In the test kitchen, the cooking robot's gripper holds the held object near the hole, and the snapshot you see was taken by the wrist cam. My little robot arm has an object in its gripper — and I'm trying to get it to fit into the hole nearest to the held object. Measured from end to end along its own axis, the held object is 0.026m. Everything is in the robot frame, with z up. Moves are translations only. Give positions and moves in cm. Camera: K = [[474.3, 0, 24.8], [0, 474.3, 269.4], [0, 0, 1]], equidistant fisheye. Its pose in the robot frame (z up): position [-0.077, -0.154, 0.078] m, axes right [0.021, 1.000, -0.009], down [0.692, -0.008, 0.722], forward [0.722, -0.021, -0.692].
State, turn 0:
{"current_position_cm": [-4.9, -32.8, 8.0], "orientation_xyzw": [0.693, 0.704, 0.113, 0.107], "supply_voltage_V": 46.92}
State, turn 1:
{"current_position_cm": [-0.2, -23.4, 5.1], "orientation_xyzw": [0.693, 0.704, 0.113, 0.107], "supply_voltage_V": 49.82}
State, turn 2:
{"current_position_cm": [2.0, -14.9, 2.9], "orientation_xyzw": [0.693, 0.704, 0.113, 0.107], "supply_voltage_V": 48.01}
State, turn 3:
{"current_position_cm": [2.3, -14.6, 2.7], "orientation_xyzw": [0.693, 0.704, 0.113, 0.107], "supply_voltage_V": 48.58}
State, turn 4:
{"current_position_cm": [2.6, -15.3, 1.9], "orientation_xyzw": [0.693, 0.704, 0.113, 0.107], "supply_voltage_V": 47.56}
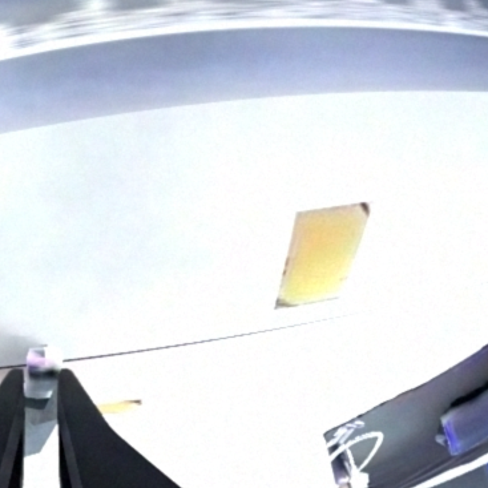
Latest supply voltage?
47.56 V
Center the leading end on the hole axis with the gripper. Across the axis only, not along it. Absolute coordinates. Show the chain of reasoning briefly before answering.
Now at [2.6, -15.3, 1.9]
Move by [0.0, 0.0, 0.3]
x: 2.6 + 0.0 = 2.6
y: -15.3 + 0.0 = -15.3
z: 1.9 + 0.3 = 2.2
=> [2.6, -15.3, 2.2]
